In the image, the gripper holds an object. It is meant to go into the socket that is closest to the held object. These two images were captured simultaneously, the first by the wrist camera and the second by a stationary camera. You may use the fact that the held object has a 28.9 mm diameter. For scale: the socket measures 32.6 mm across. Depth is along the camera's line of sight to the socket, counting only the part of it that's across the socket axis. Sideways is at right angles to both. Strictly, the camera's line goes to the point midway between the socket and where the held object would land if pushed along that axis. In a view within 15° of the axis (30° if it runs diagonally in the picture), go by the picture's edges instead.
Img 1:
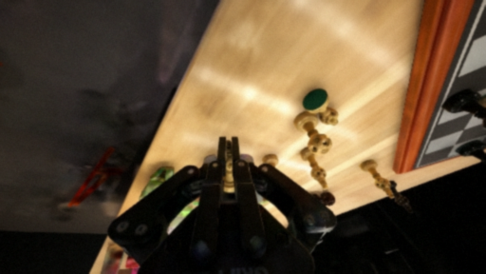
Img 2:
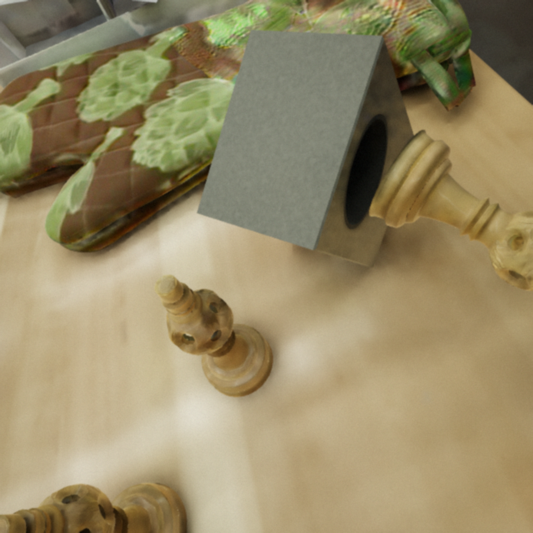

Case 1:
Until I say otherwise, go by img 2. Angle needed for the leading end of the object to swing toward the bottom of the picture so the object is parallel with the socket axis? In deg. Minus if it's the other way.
17

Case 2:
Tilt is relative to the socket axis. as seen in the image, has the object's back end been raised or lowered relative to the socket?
it's been lowered.

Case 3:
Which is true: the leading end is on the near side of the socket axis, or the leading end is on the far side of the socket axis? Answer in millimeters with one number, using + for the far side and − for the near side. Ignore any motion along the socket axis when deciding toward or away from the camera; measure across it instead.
1
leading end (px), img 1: (230, 183)
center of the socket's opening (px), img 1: (233, 186)
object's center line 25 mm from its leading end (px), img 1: (230, 169)
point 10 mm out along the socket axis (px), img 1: (231, 183)
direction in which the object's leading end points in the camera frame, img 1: [-0.01, 0.84, 0.54]
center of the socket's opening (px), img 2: (367, 174)
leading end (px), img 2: (397, 175)
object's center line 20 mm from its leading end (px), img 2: (457, 208)
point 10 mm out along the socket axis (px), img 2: (398, 180)
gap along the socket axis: 9 mm
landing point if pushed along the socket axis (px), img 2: (369, 169)
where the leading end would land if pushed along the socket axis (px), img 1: (232, 186)

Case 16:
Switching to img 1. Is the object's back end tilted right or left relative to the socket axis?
right

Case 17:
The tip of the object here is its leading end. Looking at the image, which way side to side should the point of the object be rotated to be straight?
Right
